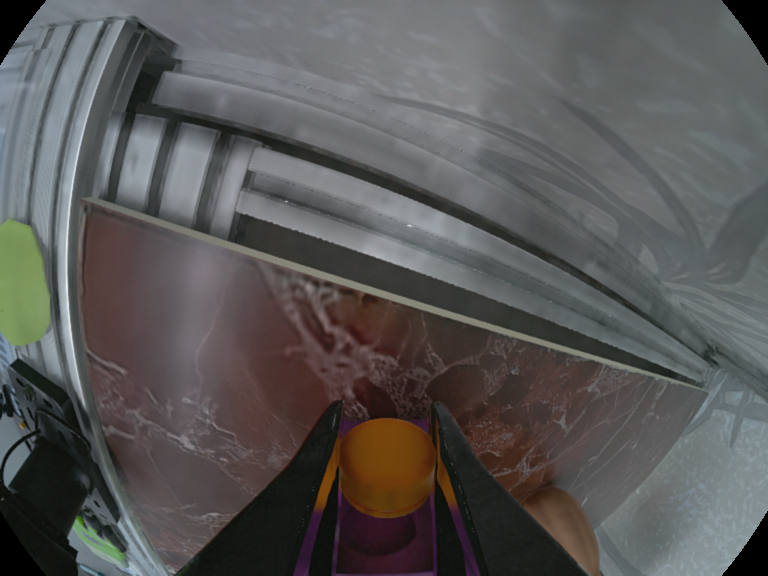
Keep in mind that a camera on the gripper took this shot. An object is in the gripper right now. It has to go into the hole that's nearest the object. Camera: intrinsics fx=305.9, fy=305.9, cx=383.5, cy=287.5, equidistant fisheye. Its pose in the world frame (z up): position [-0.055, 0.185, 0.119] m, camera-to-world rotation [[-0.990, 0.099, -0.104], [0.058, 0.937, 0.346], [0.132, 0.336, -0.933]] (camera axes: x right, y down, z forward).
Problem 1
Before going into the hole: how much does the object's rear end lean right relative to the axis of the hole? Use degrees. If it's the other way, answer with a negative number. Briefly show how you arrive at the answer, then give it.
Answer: Leading end at (386, 480)
10 mm back along its center line: (387, 463)
If it were straight, that would be at (386, 463)
The difference has a component of 0.1 px right
At about 3.21 px/mm, that's 0.1 / 3.21 = 0.0 mm
Its rear end leans asin(0.0 / 10) = 0° that way
Final answer: 0

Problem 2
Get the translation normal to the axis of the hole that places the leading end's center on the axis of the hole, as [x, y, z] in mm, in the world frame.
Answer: [3.7, -0.2, 2.9]

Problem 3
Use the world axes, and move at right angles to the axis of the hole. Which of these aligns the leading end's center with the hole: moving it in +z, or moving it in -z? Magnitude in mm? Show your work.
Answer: Move right ≈ -3.3 mm, along [-0.99, 0.06, 0.13]
Move away from the camera ≈ -3.3 mm, along [-0.13, 0.01, -0.99]
z: -3.3 × 0.13 + -3.3 × -0.99 = 2.8 mm
Final answer: 2.8 mm +z

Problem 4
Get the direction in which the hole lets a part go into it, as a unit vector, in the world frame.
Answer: [0.07, 1.00, 0.00]

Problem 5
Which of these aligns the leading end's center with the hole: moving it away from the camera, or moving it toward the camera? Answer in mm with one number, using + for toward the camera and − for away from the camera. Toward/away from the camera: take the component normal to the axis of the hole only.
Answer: +3.3

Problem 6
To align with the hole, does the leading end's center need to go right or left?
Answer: Left

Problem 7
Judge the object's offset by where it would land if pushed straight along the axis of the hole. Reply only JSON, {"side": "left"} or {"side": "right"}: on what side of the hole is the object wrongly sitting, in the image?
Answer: {"side": "right"}

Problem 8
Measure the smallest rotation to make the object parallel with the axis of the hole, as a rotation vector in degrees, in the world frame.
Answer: [-1, 0, 0]

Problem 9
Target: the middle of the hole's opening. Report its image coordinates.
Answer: (377, 520)

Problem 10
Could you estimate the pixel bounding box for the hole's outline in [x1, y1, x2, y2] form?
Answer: [335, 488, 418, 555]

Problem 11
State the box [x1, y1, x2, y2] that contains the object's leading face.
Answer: [340, 448, 432, 518]

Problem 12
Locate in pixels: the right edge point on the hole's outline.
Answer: (418, 519)

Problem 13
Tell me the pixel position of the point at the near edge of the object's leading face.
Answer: (387, 518)

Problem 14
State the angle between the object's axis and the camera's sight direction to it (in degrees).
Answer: 36

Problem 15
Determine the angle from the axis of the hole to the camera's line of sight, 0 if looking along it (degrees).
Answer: 27

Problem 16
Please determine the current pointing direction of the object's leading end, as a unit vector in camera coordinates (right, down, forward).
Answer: [-0.01, 0.95, 0.31]

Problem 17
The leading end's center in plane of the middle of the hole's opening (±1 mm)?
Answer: No

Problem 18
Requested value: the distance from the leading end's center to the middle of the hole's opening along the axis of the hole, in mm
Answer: 24.7

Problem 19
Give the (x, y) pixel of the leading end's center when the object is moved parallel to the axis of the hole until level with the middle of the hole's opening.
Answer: (385, 513)
